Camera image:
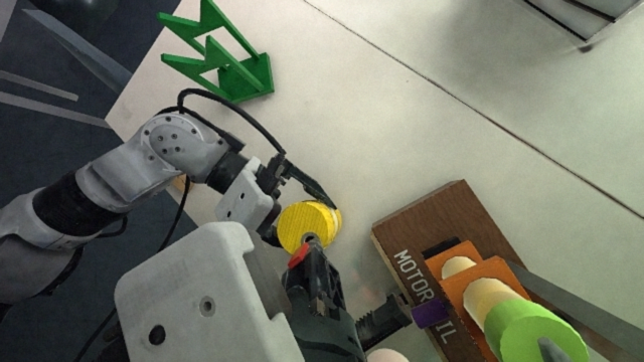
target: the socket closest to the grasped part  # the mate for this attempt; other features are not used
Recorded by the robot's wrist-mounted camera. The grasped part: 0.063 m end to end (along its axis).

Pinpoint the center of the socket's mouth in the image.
(310, 242)

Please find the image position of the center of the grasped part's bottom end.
(316, 242)

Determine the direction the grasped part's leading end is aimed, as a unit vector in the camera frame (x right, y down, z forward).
[0.12, -0.12, 0.99]

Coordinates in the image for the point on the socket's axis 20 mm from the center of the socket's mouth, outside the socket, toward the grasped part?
(304, 246)

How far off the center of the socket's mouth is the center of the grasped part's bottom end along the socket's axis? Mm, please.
Can't tell exactly at this size: probably 0 to 18 mm. A closer look would settle it.

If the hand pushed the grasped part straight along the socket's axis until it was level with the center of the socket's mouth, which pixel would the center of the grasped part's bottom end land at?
(317, 241)

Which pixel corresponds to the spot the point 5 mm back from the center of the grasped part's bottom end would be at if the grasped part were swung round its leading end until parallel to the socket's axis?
(315, 243)

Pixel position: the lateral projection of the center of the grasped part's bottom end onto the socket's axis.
(309, 243)

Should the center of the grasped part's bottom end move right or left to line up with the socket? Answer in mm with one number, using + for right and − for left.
-8

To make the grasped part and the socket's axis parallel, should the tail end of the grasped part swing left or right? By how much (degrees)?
Can't tell exactly from this view: somewhere between 19.0° left and 31.0° right. I'd look again from closer, or from another side.

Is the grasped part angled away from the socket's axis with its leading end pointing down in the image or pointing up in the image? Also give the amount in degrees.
Can't tell exactly from this view: somewhere between 31.0° up and 16.0° down. I'd look again from closer, or from another side.
